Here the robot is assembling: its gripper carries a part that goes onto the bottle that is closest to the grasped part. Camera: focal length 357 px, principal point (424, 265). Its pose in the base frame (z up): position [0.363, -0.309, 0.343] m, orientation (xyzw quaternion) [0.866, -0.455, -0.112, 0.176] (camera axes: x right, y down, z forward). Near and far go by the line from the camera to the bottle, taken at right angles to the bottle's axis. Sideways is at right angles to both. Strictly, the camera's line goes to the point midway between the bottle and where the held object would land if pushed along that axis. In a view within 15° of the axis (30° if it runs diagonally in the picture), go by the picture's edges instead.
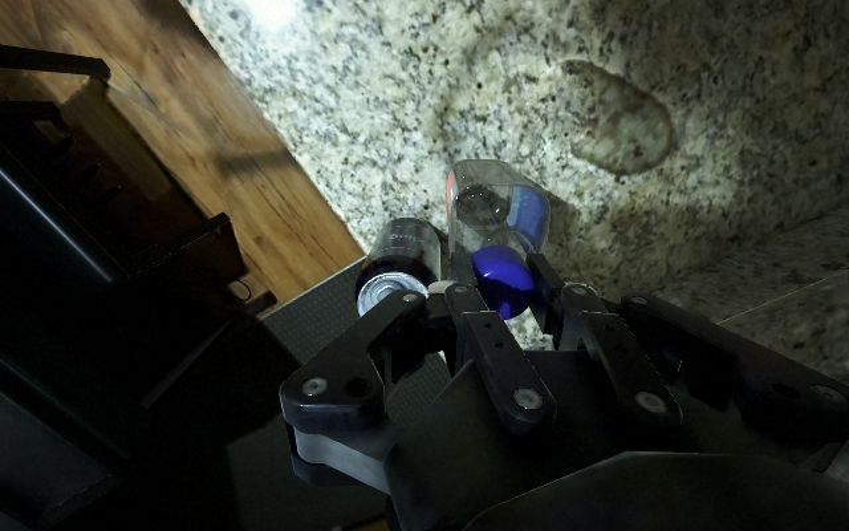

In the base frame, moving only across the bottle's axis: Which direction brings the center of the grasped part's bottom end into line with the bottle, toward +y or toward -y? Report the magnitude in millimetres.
-y, 10 mm
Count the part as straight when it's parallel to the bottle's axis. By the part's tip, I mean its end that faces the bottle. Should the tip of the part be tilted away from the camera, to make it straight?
Yes
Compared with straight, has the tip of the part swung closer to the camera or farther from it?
closer
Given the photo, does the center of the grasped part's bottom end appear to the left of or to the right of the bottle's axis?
Left
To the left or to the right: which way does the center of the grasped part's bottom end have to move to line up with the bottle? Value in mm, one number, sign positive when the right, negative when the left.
11
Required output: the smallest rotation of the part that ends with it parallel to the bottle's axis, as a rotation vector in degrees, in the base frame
[-5, 2, 0]
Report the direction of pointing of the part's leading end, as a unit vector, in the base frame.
[0.03, 0.09, -1.00]
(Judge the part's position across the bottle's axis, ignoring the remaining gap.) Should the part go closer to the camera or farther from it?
Farther
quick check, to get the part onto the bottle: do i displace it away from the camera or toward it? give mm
away from the camera, 5 mm
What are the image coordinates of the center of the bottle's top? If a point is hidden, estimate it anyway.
(513, 263)
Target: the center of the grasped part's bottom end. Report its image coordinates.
(493, 273)
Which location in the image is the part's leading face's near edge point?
(482, 247)
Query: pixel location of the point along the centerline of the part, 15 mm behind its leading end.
(500, 290)
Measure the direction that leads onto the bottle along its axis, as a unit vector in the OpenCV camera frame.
[0.03, -0.41, 0.91]
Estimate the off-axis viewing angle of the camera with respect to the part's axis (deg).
32°
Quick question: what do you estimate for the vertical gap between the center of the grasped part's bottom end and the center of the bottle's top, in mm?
13 mm
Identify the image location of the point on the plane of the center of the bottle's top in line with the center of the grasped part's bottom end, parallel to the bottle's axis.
(490, 262)
